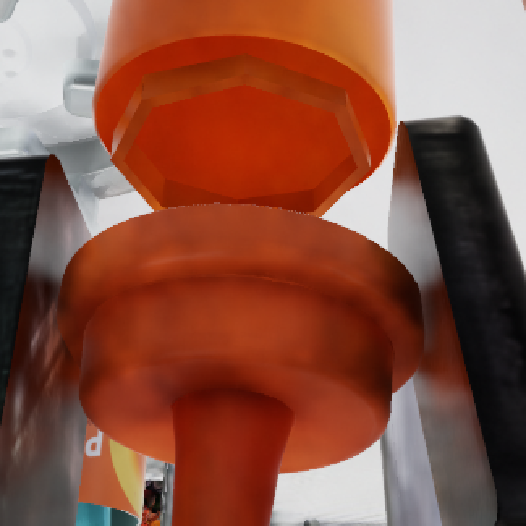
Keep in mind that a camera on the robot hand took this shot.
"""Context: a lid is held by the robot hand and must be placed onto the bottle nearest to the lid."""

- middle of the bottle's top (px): (239, 165)
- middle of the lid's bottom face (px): (240, 308)
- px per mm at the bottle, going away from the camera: 5.2
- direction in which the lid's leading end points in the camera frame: [0.04, -0.80, 0.60]
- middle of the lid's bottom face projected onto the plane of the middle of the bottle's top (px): (242, 153)
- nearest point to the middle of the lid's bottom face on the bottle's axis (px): (236, 318)
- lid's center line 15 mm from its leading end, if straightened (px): (238, 461)

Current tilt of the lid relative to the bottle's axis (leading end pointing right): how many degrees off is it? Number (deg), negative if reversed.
+1.3

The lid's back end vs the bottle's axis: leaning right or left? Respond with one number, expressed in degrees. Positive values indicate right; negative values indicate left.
-1.3

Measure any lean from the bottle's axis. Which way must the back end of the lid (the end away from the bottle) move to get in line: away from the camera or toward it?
Away from the camera

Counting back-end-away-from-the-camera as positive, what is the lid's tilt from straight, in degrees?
-5.8 degrees

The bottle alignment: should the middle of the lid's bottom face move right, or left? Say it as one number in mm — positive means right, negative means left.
-0.3

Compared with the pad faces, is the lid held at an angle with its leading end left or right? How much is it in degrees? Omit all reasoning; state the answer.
right, 3.9 degrees

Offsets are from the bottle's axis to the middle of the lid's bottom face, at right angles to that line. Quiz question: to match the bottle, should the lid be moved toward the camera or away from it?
Away from it

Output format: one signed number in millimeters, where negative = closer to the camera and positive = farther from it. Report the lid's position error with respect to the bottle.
-2.2
